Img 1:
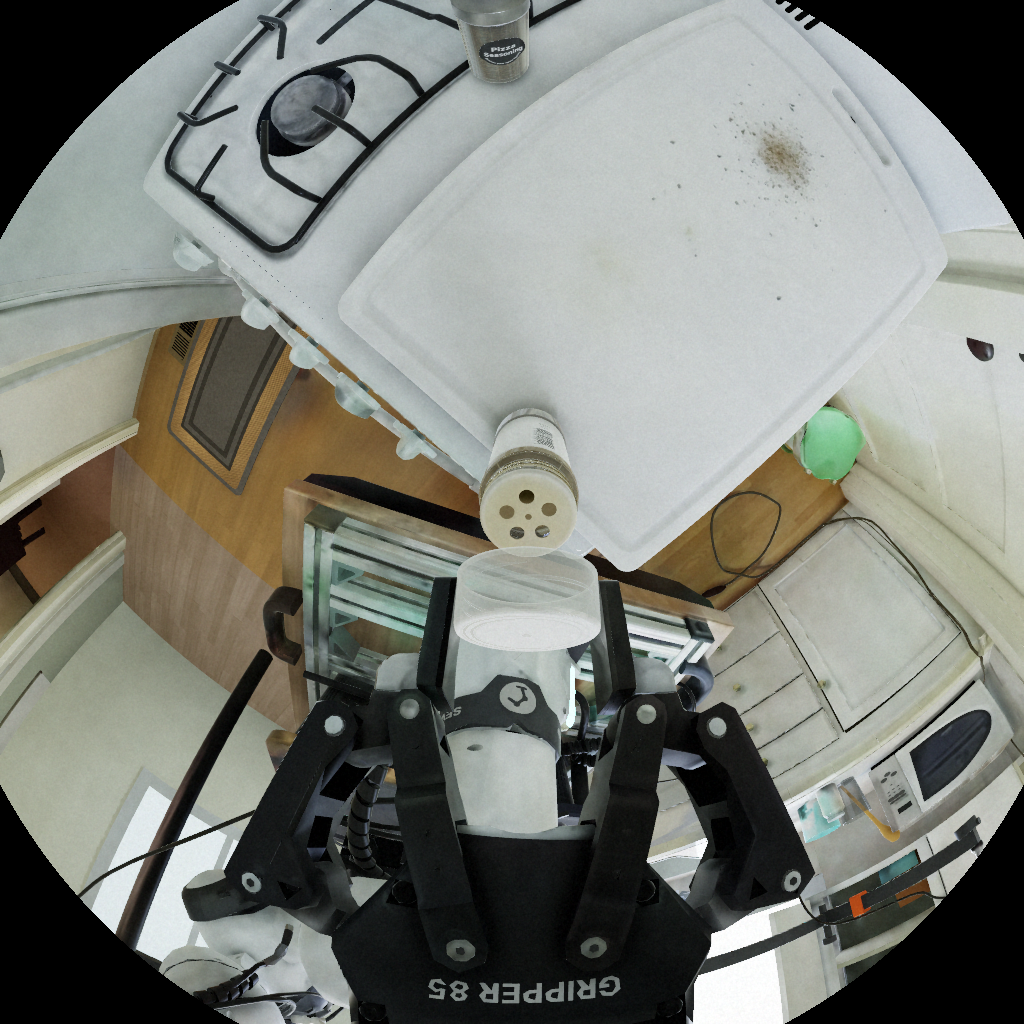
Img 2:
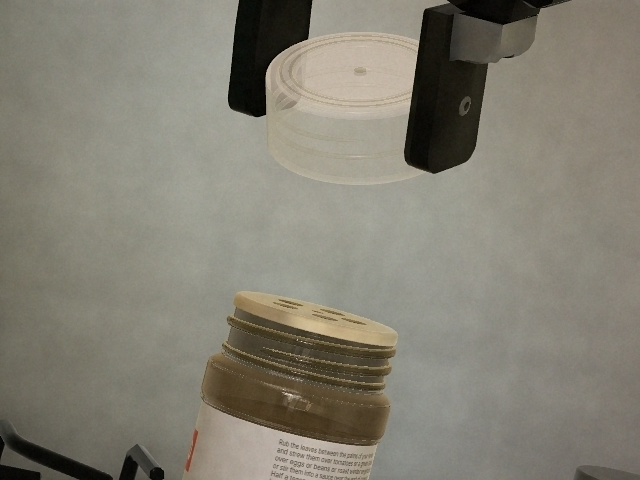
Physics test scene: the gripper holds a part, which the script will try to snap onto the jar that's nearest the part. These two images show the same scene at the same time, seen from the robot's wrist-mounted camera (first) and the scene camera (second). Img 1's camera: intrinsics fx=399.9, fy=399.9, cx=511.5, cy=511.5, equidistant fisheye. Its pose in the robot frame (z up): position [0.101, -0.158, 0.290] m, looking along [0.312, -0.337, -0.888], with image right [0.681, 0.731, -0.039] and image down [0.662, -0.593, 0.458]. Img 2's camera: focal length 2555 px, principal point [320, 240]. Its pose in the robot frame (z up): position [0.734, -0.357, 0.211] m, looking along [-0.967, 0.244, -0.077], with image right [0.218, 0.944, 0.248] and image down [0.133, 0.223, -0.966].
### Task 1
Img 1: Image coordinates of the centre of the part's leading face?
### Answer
[527, 579]

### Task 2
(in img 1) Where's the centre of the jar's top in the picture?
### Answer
[528, 517]

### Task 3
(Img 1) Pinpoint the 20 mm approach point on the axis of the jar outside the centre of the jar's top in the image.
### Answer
[528, 543]

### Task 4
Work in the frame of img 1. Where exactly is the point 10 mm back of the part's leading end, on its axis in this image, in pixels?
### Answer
[527, 609]

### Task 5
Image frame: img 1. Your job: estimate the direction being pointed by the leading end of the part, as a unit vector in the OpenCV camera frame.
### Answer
[0.03, -0.84, 0.55]

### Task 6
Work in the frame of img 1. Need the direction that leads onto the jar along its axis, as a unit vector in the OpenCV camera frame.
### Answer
[0.04, -0.46, 0.89]

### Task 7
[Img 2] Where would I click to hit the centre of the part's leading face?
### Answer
[360, 140]

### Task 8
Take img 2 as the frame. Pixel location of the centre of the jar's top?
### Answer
[317, 311]

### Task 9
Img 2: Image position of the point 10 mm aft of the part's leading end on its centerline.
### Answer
[360, 102]

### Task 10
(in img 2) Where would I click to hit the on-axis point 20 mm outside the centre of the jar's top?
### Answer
[339, 228]

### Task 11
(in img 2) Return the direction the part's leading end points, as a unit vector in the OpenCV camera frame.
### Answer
[0.01, 0.87, 0.50]

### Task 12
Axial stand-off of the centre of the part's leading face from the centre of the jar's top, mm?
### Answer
41.3 mm

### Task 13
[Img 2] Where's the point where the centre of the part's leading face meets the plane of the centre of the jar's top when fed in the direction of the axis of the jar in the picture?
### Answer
[316, 311]

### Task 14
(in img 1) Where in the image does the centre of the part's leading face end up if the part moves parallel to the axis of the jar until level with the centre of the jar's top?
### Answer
[527, 517]

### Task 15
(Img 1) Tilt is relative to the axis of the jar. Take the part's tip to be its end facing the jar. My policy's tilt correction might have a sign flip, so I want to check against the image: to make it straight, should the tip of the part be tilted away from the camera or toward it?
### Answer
The tip should be tilted away from the camera.

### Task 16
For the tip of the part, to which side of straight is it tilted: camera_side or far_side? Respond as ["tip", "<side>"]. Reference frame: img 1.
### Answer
["tip", "camera_side"]
